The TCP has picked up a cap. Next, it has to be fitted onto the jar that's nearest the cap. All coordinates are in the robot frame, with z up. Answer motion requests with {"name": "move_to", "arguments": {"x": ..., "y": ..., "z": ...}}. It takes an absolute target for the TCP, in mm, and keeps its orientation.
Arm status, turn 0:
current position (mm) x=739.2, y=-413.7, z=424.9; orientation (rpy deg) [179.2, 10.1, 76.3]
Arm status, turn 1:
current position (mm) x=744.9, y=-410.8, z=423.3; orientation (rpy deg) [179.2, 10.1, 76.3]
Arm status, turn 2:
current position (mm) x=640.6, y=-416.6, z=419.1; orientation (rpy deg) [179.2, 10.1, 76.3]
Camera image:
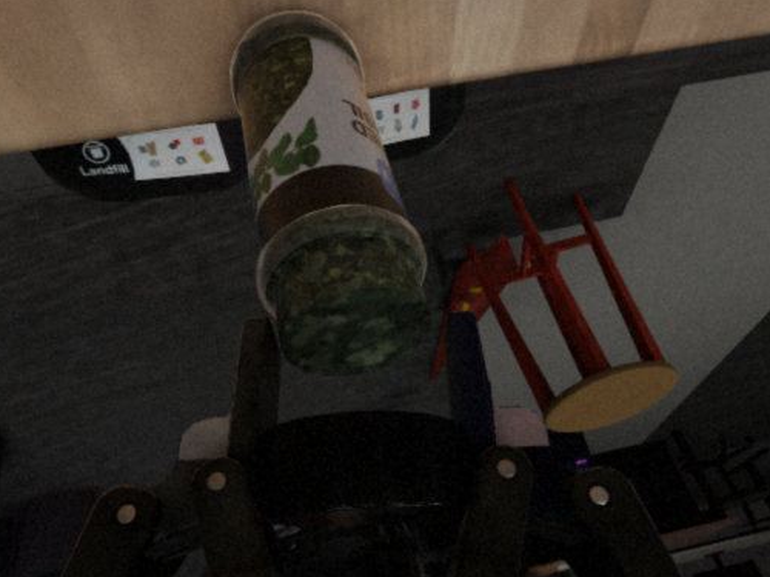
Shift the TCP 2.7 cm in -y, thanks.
{"name": "move_to", "arguments": {"x": 640.6, "y": -443.6, "z": 419.1}}

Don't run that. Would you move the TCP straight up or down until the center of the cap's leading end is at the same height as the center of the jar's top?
{"name": "move_to", "arguments": {"x": 640.6, "y": -416.6, "z": 391.0}}
